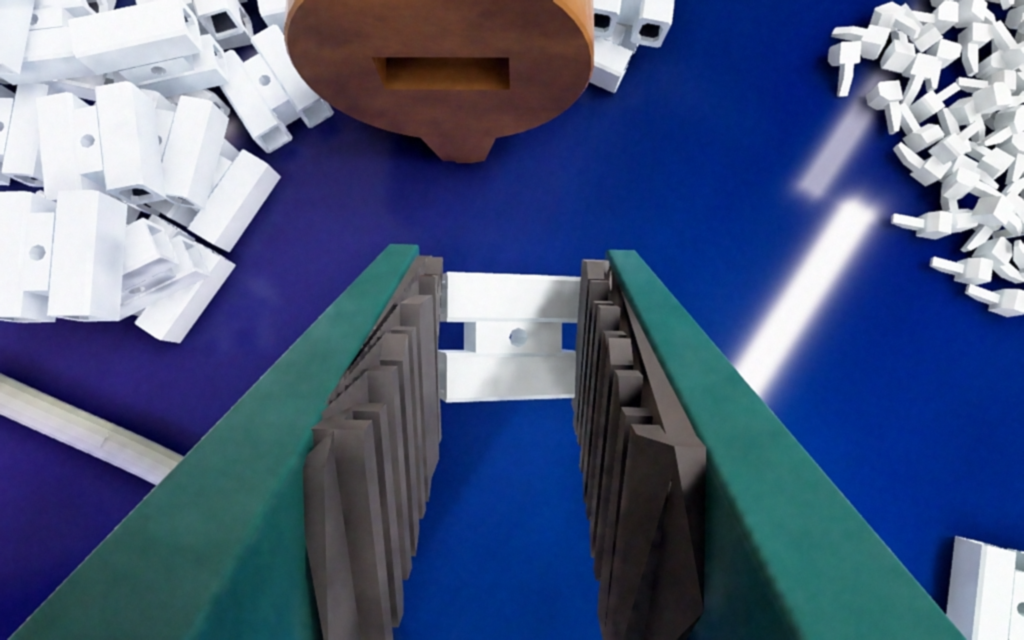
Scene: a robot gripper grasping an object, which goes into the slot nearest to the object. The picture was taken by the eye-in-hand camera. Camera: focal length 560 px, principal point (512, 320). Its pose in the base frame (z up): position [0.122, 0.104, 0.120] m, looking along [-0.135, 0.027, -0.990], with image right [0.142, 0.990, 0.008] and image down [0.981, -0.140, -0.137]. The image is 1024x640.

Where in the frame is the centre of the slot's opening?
(444, 74)

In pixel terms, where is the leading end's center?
(510, 276)

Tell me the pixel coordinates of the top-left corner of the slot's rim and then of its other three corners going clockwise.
(371, 57), (509, 57), (509, 89), (385, 89)

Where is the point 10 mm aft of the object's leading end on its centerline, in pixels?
(510, 345)

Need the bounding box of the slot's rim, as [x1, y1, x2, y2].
[371, 57, 509, 89]

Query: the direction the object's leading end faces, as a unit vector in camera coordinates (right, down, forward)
[0.01, -1.00, 0.00]

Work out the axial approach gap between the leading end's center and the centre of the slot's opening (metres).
0.0347 m

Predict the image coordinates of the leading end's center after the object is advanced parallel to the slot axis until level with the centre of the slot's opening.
(511, 54)

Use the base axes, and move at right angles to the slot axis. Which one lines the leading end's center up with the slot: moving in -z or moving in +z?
-z

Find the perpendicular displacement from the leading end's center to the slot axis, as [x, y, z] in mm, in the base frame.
[-1.6, -10.9, -5.4]

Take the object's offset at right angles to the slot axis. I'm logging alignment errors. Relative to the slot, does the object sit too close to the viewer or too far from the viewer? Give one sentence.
It sits too close to the viewer.

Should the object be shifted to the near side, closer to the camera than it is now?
No

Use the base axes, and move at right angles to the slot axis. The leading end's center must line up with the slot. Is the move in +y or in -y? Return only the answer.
-y

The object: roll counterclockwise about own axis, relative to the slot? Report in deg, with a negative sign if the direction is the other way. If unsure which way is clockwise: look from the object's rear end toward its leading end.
-18

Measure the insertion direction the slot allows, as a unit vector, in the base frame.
[-0.99, 0.15, 0.00]

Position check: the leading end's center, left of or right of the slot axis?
Right

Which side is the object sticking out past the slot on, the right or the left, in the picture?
right

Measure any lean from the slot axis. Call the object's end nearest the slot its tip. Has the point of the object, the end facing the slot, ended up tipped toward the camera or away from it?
Toward the camera

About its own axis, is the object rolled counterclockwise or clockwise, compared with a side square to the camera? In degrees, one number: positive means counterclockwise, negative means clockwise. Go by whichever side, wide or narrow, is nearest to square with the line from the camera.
-18

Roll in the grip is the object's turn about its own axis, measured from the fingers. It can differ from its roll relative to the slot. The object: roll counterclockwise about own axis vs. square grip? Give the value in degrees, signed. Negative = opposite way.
-18
